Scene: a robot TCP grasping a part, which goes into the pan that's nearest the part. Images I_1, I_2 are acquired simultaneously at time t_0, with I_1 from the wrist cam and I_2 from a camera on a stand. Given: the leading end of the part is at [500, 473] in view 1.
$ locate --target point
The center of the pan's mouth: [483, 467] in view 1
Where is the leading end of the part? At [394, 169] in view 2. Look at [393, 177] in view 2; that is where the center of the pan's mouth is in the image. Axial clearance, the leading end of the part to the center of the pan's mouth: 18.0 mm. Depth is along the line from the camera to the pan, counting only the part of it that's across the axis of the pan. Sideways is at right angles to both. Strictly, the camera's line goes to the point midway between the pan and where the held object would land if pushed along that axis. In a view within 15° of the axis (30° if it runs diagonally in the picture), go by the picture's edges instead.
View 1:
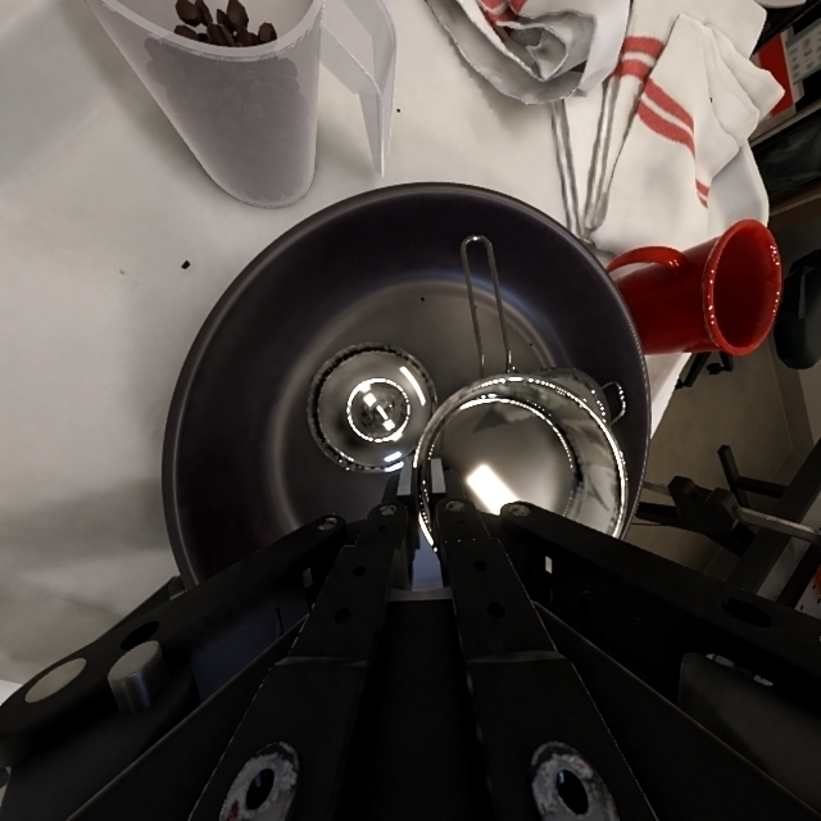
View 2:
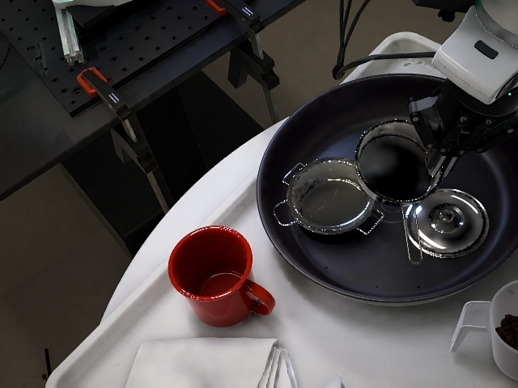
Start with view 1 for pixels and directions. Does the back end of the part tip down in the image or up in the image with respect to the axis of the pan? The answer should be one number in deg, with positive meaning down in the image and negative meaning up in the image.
-4
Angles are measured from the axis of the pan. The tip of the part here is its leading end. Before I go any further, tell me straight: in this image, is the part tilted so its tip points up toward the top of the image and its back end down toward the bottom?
No
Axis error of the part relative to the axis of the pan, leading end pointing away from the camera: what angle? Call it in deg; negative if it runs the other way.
19
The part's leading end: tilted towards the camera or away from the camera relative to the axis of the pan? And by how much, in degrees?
away, 19°
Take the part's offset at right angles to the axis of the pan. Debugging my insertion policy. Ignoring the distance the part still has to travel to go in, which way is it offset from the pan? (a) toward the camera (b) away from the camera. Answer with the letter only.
a
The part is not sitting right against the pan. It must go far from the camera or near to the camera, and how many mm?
Far from the camera, by 3.0 mm.
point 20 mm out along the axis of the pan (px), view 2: [392, 166]
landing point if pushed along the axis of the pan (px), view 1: [480, 463]
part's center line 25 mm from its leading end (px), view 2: [400, 160]
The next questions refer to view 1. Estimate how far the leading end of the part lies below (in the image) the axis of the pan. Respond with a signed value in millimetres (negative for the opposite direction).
-1.1
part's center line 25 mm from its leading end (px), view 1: [522, 480]
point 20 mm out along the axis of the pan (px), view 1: [505, 478]
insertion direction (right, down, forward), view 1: [-0.31, -0.10, 0.95]
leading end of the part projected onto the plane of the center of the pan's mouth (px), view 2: [395, 178]
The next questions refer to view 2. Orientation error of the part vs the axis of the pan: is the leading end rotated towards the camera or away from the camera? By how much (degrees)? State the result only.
away, 13°
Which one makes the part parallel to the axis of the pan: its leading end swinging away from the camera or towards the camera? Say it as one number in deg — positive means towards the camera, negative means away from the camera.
13
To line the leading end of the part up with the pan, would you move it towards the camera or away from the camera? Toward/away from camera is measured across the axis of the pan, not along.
away
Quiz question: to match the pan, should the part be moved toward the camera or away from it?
Away from it
